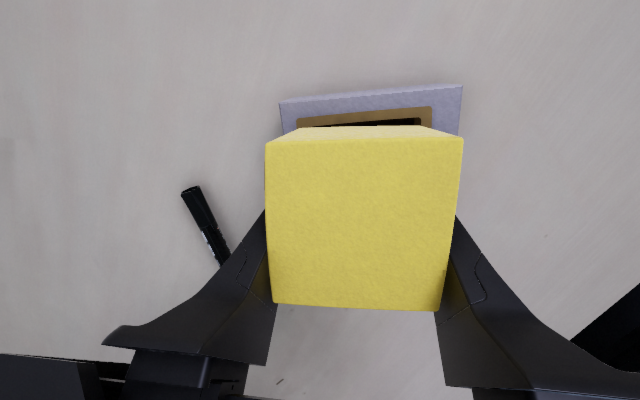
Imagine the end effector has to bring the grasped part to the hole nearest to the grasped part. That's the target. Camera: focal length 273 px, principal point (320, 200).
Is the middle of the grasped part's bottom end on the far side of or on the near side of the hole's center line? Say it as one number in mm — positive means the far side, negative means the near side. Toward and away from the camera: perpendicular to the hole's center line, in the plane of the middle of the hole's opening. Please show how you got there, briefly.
Leading end at (356, 185), hole at (363, 176)
Gap along the axis ≈ 16.7 mm
Pushed straight in, it lands at (356, 175)
Its miss has a component of 1.5 px to the near side
Scale that way ≈ 1.62 px/mm
Offset = 1.5 / 1.62 = 0.9 mm
Answer: -0.9
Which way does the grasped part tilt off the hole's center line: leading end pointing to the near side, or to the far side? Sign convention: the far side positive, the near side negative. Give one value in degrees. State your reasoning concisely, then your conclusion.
If it were straight, the grasped part would be seen about 21° from end-on
It's seen about 16° from end-on
Its rear end leans 21 - 16 = 5° to the near side, so its leading end points to the far side
Answer: 5
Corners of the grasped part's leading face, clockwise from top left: (295, 127), (423, 124), (412, 239), (301, 235)
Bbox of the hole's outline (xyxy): [303, 116, 422, 224]
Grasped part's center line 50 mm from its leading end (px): (356, 224)
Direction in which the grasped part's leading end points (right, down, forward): [0.13, -0.33, 0.94]
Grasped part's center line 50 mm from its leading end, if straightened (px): (358, 234)
